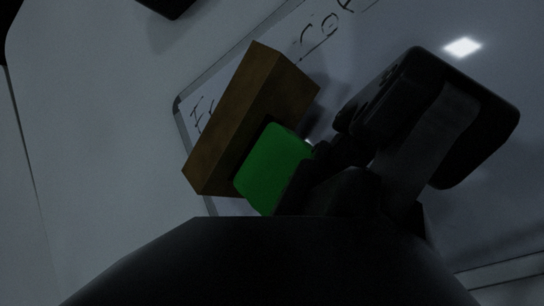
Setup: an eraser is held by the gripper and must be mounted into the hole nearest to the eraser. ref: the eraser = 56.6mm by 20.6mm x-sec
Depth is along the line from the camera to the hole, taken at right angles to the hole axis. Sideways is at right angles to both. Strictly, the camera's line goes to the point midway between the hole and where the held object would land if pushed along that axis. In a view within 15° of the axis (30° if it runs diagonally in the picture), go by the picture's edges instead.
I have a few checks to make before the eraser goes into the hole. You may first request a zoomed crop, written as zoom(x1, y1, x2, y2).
zoom(200, 80, 330, 210)
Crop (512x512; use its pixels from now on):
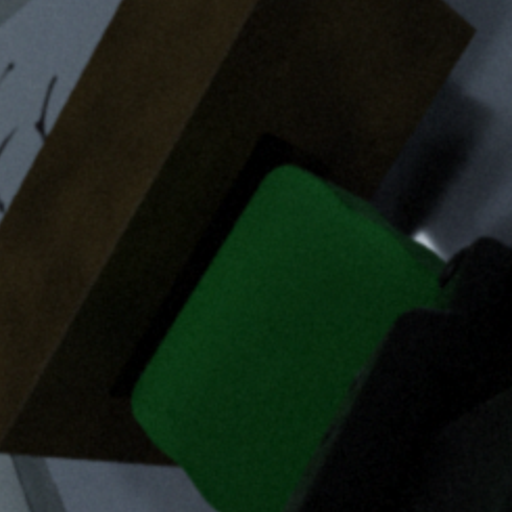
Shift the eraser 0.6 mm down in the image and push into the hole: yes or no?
No. That move goes the wrong way. Swing the eraser's back end 4° toward the camera, pivoting on its leading end. Shift the eraser 0.6 mm up in the image. Then guide it straight in.
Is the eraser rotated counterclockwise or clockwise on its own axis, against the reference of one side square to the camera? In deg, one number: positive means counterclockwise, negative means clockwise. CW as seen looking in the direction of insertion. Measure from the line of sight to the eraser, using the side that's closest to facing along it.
17
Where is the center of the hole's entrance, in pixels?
[222, 279]
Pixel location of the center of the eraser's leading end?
[230, 291]
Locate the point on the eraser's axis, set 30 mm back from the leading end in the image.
[334, 387]
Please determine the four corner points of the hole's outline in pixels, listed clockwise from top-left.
[265, 130], [334, 166], [186, 405], [107, 394]
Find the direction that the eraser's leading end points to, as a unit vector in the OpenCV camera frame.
[-0.63, -0.55, 0.55]
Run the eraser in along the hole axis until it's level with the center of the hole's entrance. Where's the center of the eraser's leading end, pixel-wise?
[220, 282]
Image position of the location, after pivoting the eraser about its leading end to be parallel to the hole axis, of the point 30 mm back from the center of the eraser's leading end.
[330, 383]
